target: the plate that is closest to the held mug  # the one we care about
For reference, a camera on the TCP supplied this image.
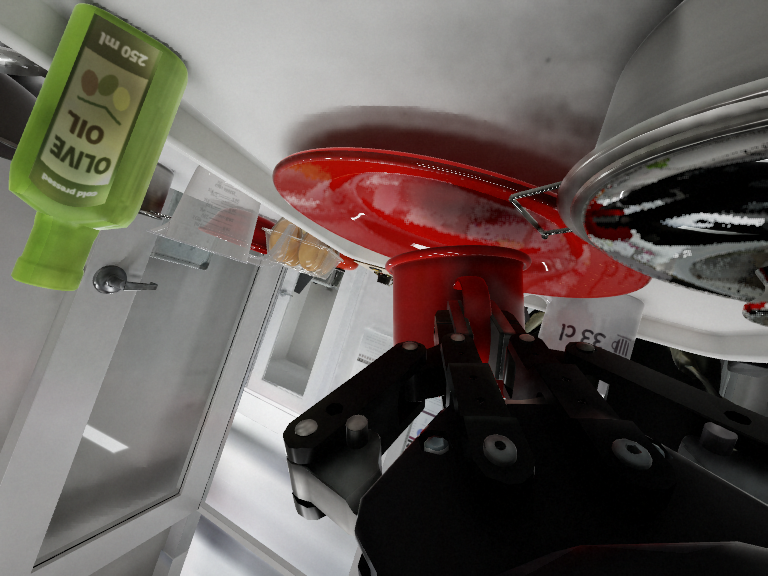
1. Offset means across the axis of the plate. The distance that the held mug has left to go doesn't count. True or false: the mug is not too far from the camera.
True
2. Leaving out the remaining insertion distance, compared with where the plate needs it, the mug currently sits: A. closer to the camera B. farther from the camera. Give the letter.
A
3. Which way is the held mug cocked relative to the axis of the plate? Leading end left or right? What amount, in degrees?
18° left
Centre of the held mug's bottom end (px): (455, 261)
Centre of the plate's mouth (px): (444, 247)
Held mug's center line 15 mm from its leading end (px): (455, 283)
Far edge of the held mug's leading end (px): (450, 272)
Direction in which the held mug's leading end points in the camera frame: [0.01, -0.99, 0.12]
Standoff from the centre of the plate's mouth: 15 mm
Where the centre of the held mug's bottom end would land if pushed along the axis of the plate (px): (461, 239)
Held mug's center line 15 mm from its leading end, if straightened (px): (448, 282)
